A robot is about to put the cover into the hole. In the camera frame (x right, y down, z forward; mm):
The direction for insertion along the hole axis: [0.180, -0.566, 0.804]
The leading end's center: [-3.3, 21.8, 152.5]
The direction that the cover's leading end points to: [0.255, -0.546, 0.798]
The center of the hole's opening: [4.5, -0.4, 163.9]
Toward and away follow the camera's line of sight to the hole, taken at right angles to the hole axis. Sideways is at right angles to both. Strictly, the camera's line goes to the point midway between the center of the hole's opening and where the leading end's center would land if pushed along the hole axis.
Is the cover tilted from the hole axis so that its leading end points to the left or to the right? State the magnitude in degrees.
4° right
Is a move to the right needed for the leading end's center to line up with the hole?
yes
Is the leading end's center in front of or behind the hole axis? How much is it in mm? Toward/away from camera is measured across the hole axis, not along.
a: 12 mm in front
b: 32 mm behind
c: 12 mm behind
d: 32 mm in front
c
